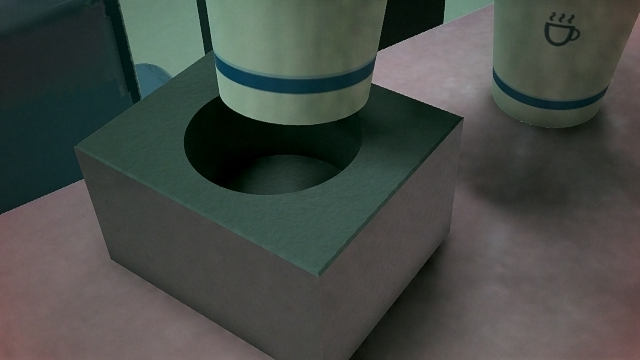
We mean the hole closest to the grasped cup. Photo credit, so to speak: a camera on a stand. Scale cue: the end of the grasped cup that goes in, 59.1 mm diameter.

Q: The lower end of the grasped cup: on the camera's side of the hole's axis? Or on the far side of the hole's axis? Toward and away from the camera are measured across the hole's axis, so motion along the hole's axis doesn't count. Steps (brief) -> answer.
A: Lower end at (294, 90), hole at (273, 132)
Gap along the axis ≈ 10.4 mm
Pushed straight in, it lands at (295, 114)
Its miss has a component of 16.4 px away from the camera
Scale that way ≈ 1.77 px/mm
Offset = 16.4 / 1.77 = 9.3 mm
Answer: Far side

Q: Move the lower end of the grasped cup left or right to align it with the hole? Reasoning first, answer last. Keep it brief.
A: Lower end at (294, 90), hole at (273, 132)
Gap along the axis ≈ 10.4 mm
Pushed straight in, it lands at (295, 114)
Its miss has a component of 23.5 px right
Scale that way ≈ 2.85 px/mm
Offset = 23.5 / 2.85 = 8.2 mm
Answer: Left

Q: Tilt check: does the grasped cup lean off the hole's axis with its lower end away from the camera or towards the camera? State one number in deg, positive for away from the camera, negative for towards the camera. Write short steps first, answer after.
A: If it were straight, the grasped cup would be seen about 54° from end-on
It's seen about 65° from end-on
Its top leans 65 - 54 = 11° away from the camera, so its lower end points towards the camera
Answer: -11
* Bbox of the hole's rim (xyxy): [183, 80, 363, 194]
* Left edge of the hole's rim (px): (183, 139)
